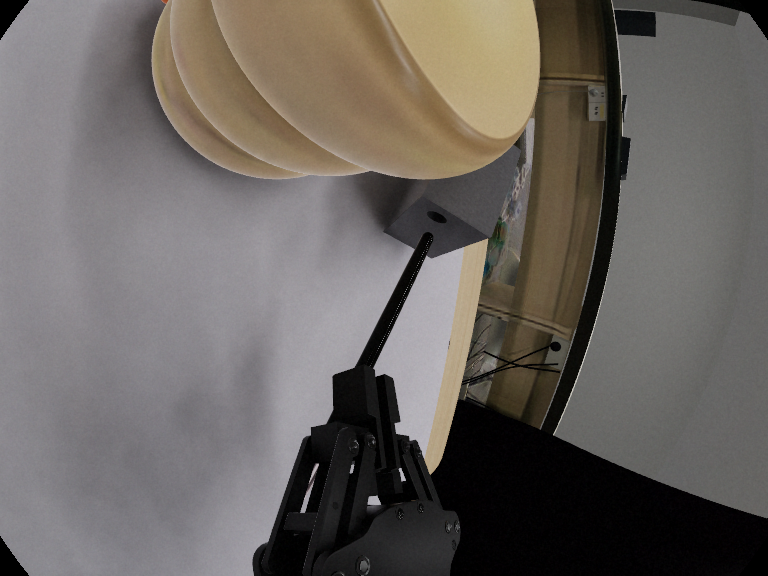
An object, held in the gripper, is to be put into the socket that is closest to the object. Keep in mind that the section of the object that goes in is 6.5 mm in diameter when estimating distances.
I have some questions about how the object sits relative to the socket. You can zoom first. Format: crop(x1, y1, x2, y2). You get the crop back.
crop(370, 190, 480, 300)
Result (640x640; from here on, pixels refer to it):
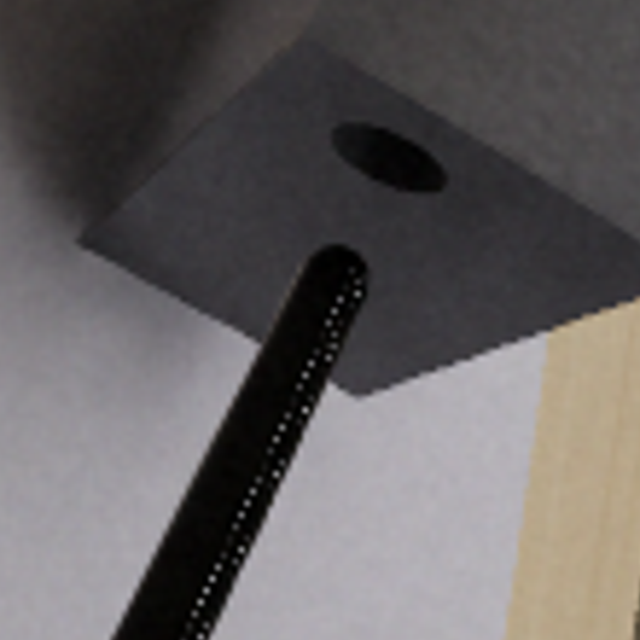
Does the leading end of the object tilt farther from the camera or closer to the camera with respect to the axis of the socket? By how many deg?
8° farther
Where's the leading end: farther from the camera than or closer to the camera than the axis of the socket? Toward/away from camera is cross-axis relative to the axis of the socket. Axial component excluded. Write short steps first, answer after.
Leading end at (347, 251), socket at (388, 159)
Gap along the axis ≈ 5.9 mm
Pushed straight in, it lands at (376, 188)
Its miss has a component of 31.8 px farther from the camera
Scale that way ≈ 5.09 px/mm
Offset = 31.8 / 5.09 = 6.2 mm
Final answer: Farther
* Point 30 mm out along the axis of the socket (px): (228, 506)
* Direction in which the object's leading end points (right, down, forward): [0.43, -0.86, 0.27]
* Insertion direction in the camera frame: [0.43, -0.89, 0.15]
